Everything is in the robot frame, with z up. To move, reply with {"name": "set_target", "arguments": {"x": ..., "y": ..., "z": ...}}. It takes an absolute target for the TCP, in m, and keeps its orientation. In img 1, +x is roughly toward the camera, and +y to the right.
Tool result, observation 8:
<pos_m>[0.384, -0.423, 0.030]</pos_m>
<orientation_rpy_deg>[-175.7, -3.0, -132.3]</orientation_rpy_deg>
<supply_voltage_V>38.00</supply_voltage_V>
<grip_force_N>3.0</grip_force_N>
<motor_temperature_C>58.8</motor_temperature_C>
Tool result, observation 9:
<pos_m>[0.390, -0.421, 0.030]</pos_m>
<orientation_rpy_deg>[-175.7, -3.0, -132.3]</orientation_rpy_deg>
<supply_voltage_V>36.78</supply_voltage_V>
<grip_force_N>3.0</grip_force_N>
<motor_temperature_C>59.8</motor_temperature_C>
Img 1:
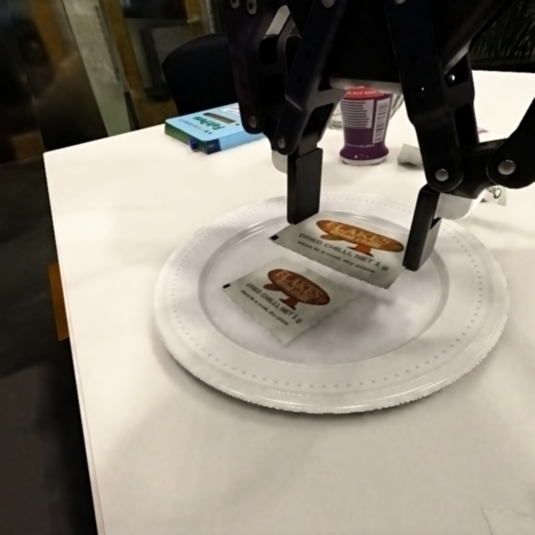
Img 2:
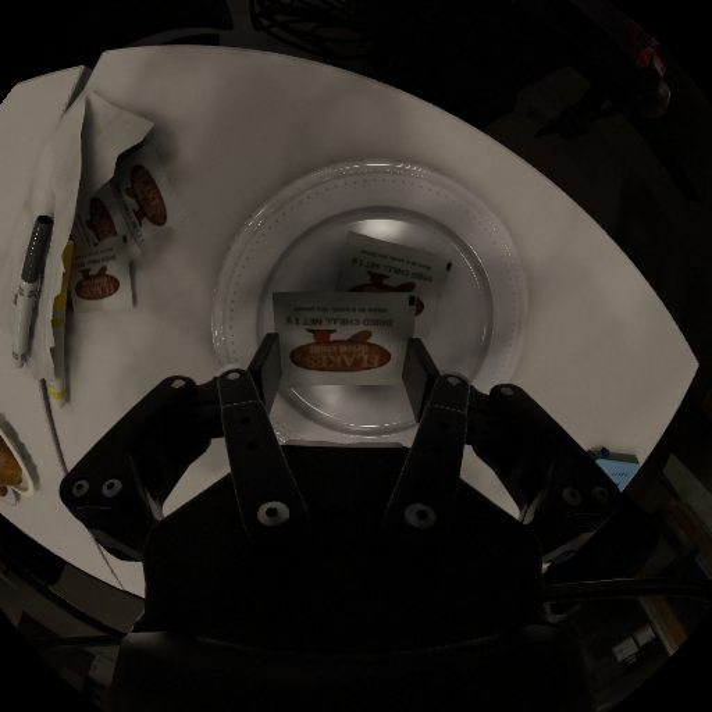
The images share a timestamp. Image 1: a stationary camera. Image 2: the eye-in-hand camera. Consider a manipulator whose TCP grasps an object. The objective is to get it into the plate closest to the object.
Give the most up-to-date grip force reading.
3.0 N
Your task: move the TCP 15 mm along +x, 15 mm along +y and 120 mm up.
{"name": "set_target", "arguments": {"x": 0.405, "y": -0.406, "z": 0.150}}
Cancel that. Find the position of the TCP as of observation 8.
[0.384, -0.423, 0.030]
